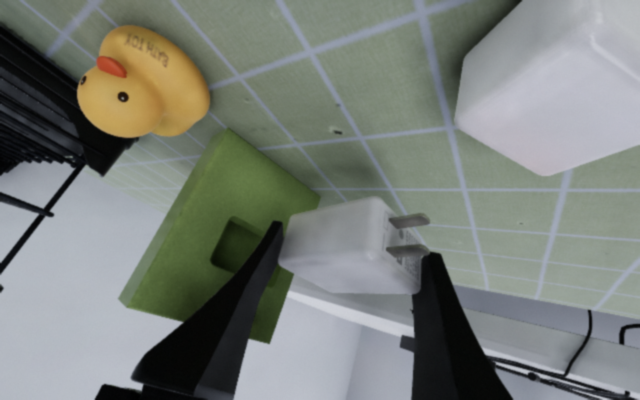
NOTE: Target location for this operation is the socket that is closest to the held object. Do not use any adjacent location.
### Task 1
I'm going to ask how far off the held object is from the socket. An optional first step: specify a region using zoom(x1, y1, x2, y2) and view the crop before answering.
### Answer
zoom(120, 20, 500, 400)
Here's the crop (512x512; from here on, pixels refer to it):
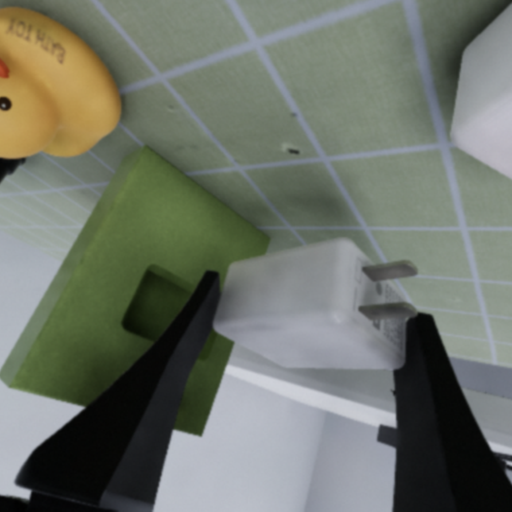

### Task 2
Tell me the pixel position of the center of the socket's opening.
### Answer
(179, 314)

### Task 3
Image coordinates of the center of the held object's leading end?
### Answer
(256, 316)

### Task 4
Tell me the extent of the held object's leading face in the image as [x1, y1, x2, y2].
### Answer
[207, 262, 293, 366]

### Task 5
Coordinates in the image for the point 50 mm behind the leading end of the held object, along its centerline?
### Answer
(372, 305)

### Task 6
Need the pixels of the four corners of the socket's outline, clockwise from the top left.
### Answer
(150, 261), (228, 303), (206, 363), (118, 327)

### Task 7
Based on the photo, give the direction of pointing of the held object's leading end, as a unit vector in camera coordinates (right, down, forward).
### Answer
[-0.75, 0.19, 0.63]

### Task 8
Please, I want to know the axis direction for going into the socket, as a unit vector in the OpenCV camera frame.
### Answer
[-0.69, 0.08, 0.72]

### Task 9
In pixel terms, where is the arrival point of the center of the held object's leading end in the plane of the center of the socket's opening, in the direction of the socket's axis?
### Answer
(204, 312)

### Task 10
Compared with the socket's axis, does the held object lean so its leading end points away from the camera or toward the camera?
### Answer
Toward

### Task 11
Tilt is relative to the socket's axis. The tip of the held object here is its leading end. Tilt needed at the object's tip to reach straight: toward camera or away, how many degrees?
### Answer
Away, 5.0°

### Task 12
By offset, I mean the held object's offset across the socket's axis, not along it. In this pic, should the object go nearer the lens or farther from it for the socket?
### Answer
Nearer

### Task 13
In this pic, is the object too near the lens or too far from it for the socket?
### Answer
Too far

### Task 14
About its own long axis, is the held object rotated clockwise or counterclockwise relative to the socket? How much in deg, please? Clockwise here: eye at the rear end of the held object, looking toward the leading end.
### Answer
Clockwise, 0.8°

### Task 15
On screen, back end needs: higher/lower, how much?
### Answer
Lower, 7.5°

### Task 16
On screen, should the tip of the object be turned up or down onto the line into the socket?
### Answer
up

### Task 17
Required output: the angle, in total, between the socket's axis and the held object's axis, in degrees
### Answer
9.1°
